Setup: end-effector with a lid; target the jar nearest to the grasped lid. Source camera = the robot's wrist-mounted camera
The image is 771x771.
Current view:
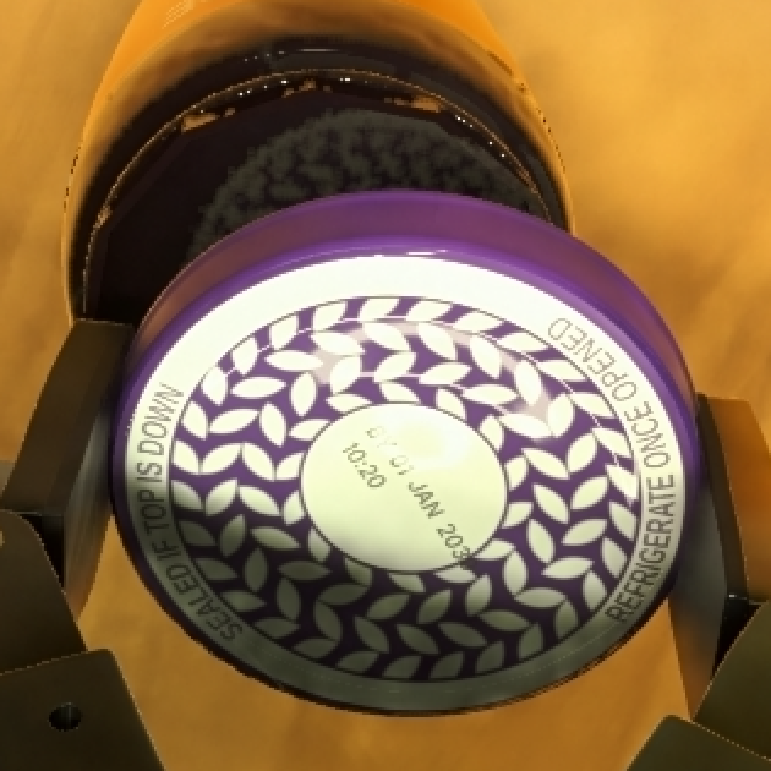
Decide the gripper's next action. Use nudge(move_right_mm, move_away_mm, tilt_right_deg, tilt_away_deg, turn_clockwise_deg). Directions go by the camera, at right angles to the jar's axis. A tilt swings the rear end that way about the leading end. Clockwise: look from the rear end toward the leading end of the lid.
nudge(-7.4, -9.3, 8, -10, 0)
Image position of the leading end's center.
(406, 444)
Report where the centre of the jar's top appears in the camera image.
(327, 328)
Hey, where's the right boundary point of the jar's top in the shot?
(569, 294)
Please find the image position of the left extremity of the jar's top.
(82, 363)
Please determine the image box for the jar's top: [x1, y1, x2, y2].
[82, 93, 568, 546]
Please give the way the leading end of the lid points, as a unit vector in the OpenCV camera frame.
[0.04, -0.46, 0.89]
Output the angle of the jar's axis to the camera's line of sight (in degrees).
21°
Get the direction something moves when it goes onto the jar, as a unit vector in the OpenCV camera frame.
[-0.08, -0.29, 0.95]
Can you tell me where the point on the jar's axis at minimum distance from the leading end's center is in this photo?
(332, 380)
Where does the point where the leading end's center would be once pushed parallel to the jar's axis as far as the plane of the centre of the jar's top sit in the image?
(396, 389)
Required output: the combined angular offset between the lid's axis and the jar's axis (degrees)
13°
